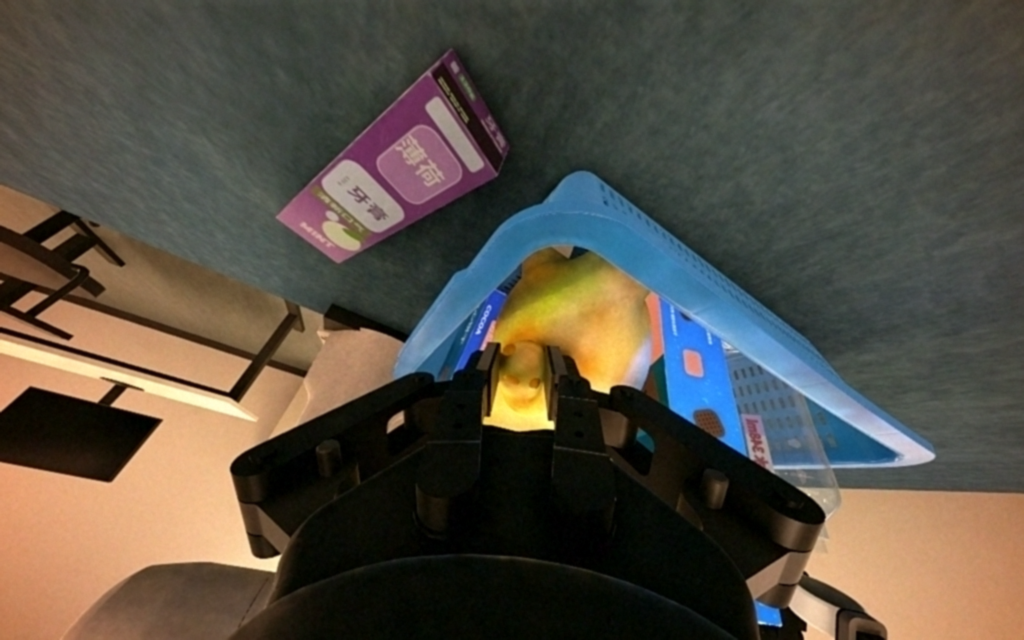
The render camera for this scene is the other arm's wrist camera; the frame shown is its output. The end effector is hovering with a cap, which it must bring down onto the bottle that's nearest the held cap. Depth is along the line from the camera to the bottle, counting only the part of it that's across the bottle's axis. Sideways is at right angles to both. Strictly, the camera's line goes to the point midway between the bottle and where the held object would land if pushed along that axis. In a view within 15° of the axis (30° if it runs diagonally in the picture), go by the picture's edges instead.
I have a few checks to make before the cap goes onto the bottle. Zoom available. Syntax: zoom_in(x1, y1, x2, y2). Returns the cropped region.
zoom_in(730, 470, 900, 640)
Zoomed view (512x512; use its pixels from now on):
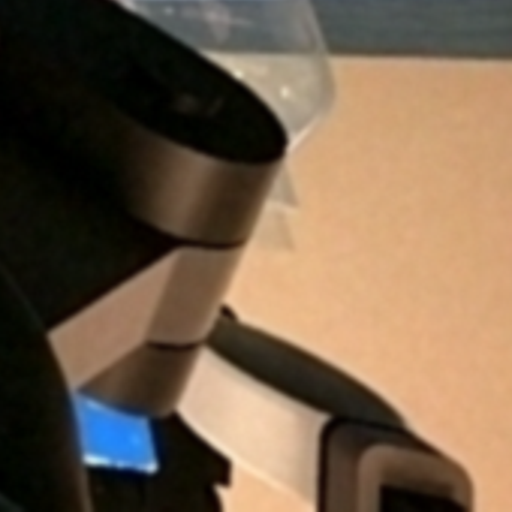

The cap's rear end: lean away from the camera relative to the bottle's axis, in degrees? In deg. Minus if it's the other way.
19

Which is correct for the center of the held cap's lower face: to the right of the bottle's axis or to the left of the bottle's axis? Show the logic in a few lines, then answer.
Leading end at (287, 367), bottle at (206, 236)
Gap along the axis ≈ 20.4 mm
Pushed straight on, it lands at (253, 247)
Its miss has a component of 46.9 px to the right
Scale that way ≈ 6.23 px/mm
Offset = 46.9 / 6.23 = 7.5 mm
Answer: right

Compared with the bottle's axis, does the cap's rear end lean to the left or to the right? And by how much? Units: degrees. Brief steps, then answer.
Leading end at (287, 367)
10 mm back along its center line: (285, 420)
If it were straight, that would be at (305, 431)
The difference has a component of 19.1 px to the left
At about 7.06 px/mm, that's 19.1 / 7.06 = 2.7 mm
Its rear end leans asin(2.7 / 10) = 16° that way, so its leading end points to the right
Answer: 16° left
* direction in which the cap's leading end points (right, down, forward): [0.20, -0.97, 0.15]
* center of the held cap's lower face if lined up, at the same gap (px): (237, 355)
